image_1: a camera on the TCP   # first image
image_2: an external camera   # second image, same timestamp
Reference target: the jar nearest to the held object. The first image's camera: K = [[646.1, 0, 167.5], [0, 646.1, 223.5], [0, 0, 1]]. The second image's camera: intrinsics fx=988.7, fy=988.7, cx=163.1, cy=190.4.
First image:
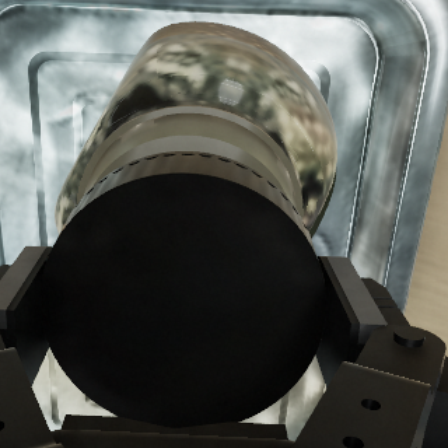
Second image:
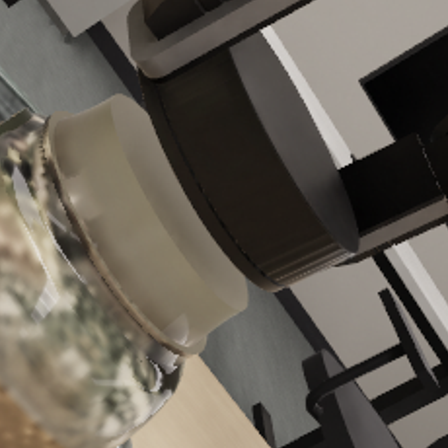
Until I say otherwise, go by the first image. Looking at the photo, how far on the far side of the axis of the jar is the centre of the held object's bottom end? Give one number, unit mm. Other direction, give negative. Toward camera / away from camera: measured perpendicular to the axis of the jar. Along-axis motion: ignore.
5.6
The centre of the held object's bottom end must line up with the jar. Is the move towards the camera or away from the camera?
Towards
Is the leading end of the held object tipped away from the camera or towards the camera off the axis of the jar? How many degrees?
Away, 6.0°
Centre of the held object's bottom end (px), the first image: (184, 276)
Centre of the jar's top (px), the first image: (186, 238)
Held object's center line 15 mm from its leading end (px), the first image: (183, 303)
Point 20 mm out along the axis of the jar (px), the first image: (184, 278)
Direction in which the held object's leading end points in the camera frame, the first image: [0.05, -0.33, 0.94]
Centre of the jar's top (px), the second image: (182, 199)
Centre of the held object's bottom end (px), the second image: (213, 162)
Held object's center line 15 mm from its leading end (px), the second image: (273, 131)
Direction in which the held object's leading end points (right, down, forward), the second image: [-0.84, 0.44, 0.30]
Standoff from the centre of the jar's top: 9.6 mm
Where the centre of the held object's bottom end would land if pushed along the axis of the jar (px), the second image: (177, 184)
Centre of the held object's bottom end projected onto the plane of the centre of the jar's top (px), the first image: (185, 258)
